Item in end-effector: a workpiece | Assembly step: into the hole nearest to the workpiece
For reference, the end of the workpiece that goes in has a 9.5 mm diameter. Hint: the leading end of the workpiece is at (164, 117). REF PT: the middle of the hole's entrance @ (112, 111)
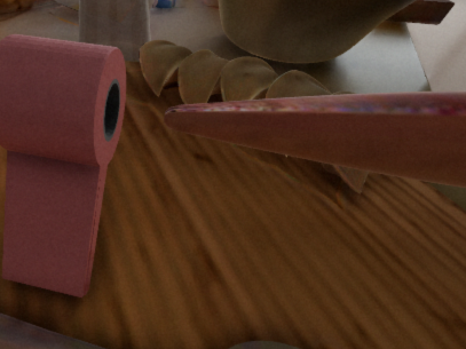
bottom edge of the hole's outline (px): (109, 137)
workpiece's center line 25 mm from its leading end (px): (257, 124)
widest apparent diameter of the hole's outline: 55 px
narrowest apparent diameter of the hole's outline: 13 px
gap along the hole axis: 1.51 cm
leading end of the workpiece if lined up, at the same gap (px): (164, 119)
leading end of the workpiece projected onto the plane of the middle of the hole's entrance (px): (112, 109)
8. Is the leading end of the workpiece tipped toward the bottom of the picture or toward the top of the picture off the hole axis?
down
